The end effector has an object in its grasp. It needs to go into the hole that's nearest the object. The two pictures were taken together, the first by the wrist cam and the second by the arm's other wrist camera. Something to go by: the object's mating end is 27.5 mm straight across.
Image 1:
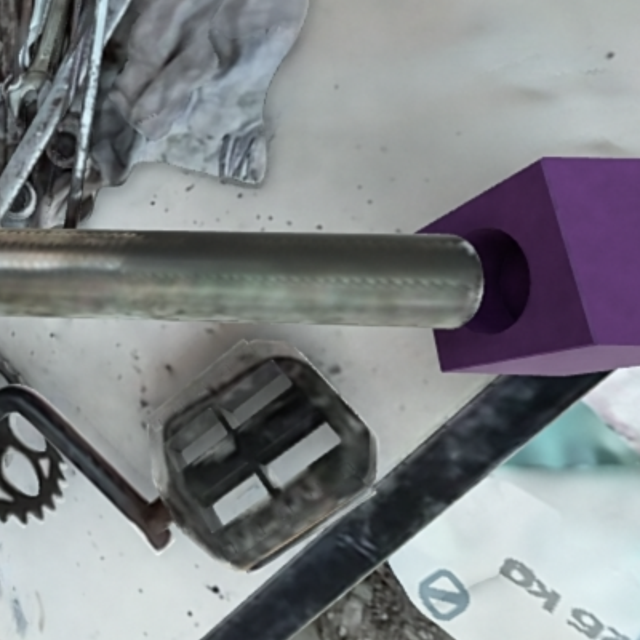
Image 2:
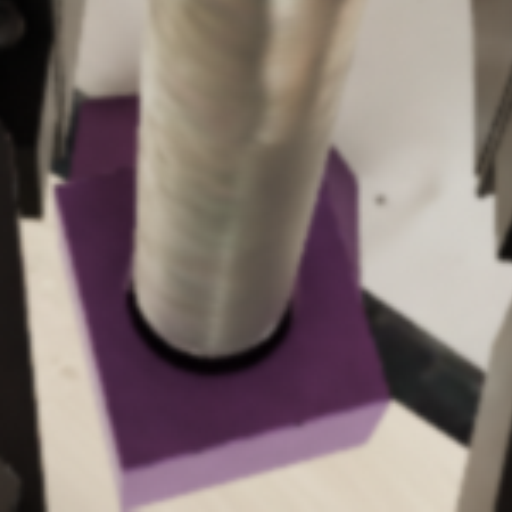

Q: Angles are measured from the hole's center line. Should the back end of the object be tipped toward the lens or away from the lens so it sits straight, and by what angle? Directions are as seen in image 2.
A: Toward the lens, 2°

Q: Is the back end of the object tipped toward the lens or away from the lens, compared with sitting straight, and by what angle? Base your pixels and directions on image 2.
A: Away from the lens, 2°

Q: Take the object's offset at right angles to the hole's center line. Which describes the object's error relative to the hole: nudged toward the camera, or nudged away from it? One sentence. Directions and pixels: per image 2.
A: It's nudged toward the camera.

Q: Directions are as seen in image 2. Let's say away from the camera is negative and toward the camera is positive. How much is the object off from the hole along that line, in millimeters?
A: +2 mm
